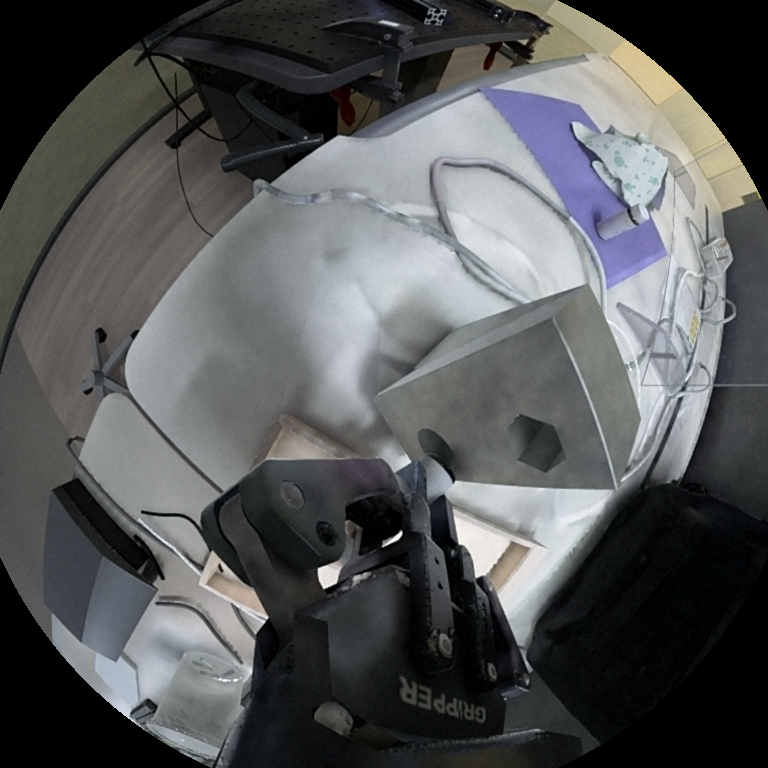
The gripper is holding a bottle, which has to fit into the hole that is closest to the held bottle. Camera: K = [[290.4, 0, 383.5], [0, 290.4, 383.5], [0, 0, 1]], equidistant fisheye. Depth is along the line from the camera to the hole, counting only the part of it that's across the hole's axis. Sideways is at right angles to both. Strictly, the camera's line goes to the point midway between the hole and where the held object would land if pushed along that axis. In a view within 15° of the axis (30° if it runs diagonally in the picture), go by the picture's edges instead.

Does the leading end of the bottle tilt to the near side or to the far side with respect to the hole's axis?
Near side
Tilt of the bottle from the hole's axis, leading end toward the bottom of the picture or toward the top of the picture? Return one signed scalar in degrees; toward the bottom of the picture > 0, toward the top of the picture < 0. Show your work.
Leading end at (442, 466)
50 mm back along its center line: (375, 525)
If it were straight, that would be at (375, 523)
The difference has a component of 2.4 px toward the bottom of the picture
At about 1.87 px/mm, that's 2.4 / 1.87 = 1.3 mm
Its rear end leans asin(1.3 / 50) = 1° that way, so its leading end points toward the top of the picture
So: -1
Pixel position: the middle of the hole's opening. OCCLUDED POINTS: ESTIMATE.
(435, 449)
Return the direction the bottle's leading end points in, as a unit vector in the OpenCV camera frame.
[0.76, -0.57, 0.31]
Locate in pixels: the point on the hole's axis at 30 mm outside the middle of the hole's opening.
(397, 481)
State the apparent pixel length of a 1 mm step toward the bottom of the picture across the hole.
1.7
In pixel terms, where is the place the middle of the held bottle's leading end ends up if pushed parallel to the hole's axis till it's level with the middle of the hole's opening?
(446, 463)
